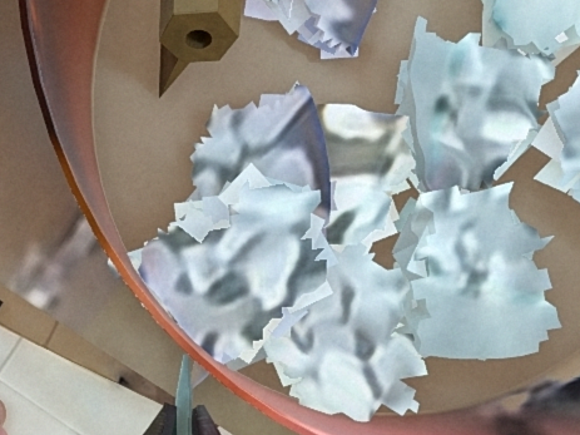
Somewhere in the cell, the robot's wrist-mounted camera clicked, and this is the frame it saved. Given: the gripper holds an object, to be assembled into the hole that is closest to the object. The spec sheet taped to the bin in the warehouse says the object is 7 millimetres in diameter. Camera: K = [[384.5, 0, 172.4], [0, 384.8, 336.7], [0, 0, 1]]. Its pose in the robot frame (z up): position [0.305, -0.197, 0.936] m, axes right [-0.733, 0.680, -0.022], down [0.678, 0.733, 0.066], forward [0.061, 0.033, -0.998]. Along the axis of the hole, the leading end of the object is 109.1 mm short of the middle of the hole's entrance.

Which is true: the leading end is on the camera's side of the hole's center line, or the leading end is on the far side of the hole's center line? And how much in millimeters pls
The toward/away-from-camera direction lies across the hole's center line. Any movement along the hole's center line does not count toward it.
Camera's side, 2.6 mm
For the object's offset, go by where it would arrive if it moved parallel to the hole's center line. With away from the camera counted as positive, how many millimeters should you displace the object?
2.6 mm
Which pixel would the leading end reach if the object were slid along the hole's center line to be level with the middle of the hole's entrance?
(199, 34)
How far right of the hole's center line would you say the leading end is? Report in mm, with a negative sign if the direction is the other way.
+0.3
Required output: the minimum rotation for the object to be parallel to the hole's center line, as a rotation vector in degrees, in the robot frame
[10, -10, 0]
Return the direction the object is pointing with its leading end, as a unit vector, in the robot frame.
[-0.68, -0.69, 0.25]
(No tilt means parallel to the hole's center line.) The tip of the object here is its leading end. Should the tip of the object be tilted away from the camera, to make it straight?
Yes
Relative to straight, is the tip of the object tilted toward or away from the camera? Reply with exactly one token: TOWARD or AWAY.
TOWARD
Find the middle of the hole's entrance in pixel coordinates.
(198, 39)
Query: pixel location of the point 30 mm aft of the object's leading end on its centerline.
(182, 427)
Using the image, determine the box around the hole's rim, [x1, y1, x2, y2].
[185, 29, 212, 48]
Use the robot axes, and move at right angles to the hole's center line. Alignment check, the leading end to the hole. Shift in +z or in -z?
-z
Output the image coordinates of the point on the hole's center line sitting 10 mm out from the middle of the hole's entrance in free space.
(197, 69)
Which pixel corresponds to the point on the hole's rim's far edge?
(198, 49)
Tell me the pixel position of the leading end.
(185, 354)
